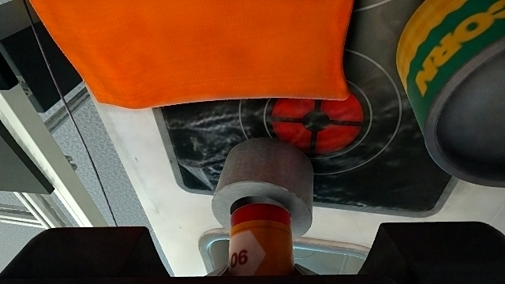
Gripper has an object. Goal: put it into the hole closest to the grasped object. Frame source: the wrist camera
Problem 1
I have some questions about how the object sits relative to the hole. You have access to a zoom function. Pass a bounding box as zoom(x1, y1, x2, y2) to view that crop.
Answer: zoom(200, 134, 350, 284)
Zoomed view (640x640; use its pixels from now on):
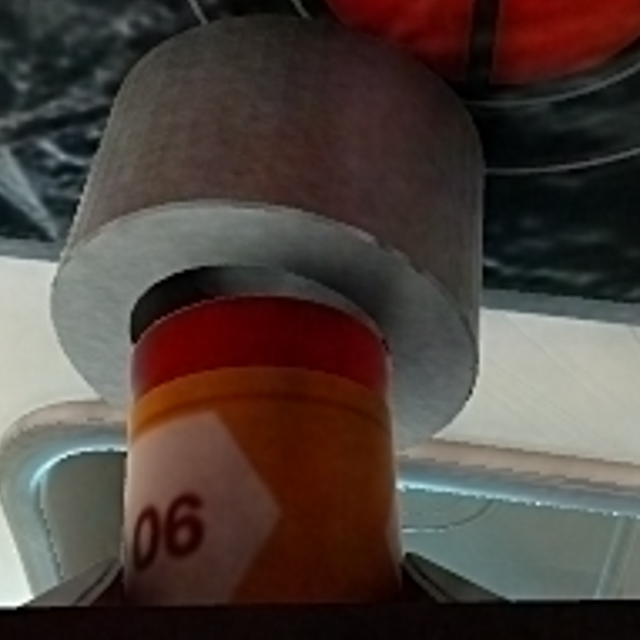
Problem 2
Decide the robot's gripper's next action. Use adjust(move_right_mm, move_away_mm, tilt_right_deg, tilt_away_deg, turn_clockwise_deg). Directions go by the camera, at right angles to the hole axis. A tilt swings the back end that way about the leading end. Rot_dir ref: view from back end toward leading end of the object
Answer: adjust(-0.1, 5.7, -10, -7, 0)
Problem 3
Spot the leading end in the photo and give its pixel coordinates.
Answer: [259, 349]
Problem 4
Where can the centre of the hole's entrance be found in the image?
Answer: [258, 350]
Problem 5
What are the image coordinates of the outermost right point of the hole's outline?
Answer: [389, 377]
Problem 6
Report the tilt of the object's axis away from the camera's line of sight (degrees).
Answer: 63
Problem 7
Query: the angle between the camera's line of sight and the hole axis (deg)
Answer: 56
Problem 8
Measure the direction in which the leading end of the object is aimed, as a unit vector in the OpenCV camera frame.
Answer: [0.00, -0.76, 0.65]
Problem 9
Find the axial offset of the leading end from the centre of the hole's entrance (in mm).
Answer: 3.7
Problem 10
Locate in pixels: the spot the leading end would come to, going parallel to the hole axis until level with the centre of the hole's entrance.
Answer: [263, 326]
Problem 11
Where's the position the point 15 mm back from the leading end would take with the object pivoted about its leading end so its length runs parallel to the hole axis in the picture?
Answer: [240, 449]
